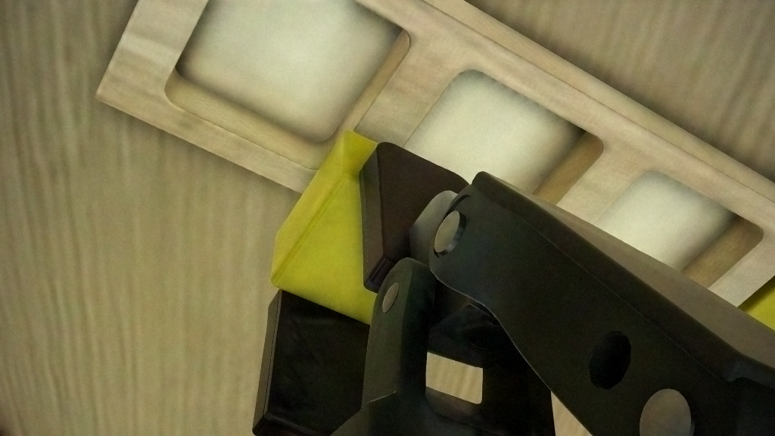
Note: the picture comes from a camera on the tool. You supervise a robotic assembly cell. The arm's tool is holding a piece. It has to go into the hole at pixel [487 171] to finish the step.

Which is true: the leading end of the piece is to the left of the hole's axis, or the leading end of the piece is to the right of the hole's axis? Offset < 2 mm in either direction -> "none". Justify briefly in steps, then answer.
Leading end at (373, 212), hole at (487, 171)
Gap along the axis ≈ 13.2 mm
Pushed straight in, it lands at (372, 176)
Its miss has a component of 114.4 px left
Scale that way ≈ 4.44 px/mm
Offset = 114.4 / 4.44 = 25.8 mm
Answer: left
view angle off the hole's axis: 36°
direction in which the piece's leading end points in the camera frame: [-0.02, -0.61, 0.79]
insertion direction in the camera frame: [-0.03, -0.61, 0.79]
